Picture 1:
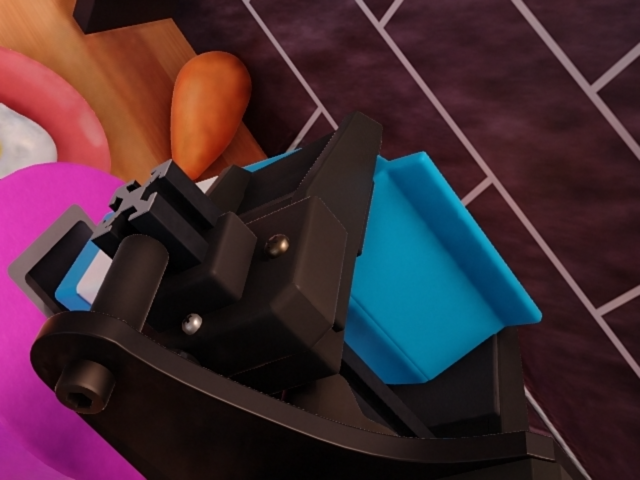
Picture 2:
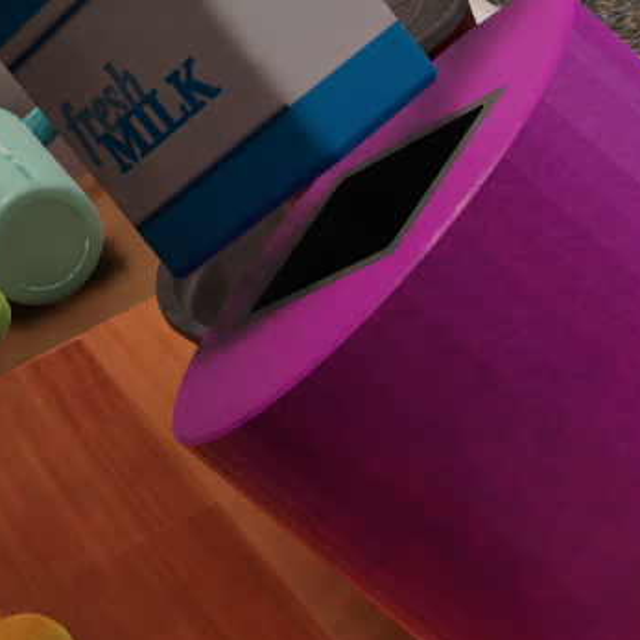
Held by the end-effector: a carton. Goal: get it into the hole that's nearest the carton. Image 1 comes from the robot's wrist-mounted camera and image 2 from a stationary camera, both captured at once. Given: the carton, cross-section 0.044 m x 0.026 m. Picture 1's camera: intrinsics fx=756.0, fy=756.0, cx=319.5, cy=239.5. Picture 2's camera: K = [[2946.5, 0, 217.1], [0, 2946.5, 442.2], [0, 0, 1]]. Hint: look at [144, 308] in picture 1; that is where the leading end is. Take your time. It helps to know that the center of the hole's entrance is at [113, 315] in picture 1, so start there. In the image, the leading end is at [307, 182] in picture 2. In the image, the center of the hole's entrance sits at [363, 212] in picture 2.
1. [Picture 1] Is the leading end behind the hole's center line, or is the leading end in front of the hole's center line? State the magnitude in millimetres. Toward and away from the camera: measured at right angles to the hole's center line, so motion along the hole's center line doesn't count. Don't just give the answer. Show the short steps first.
Picture 1: leading end at [144, 308], hole at [113, 315]
Picture 2: leading end at [307, 182], hole at [363, 212]
Let g be the gap along the axis, d the offset away from picture 1's camera, and s the offset downward in picture 1
s ≈ 1.8 mm
In picture 1 it looks 7.3 mm out along the axis: 0.72 g + 0.7 d = 7.3
In picture 2 it looks 2.0 mm across the axis (down is positive): 0.99 d + 0.12 s = 2.0
Solving: g = 8.4 mm, d = 1.8 mm
Final answer: 1.8 mm behind
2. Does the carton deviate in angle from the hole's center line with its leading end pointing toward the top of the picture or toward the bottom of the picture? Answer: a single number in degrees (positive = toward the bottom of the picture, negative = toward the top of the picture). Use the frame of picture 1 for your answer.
-9
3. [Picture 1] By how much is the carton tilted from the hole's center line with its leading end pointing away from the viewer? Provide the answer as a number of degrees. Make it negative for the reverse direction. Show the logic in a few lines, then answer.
If it were straight, the carton would be seen about 48° from end-on
It's seen about 37° from end-on
Its rear end leans 48 - 37 = 11° toward the viewer, so its leading end points away from the viewer
Final answer: 11
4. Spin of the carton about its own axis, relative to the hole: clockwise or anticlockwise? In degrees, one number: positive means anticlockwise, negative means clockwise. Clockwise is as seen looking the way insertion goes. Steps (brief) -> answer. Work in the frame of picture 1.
Across its leading end, its midline runs from [78, 252] to [203, 358]
Matched to the hole, that would run from [90, 237] to [194, 372]
So it's rolled about 13° anticlockwise
Final answer: 13
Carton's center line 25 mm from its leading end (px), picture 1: [212, 295]
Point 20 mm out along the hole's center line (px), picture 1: [170, 288]
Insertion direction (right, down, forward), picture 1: [-0.80, 0.36, 0.47]
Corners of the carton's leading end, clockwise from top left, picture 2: [175, 287], [280, 200], [446, 73], [338, 162]
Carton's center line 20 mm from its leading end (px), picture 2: [219, 71]
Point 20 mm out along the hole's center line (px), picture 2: [257, 120]
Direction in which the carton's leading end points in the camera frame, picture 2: [0.62, 0.78, 0.07]
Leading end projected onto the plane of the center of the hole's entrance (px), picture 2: [352, 221]
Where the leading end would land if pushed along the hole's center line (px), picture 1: [121, 319]
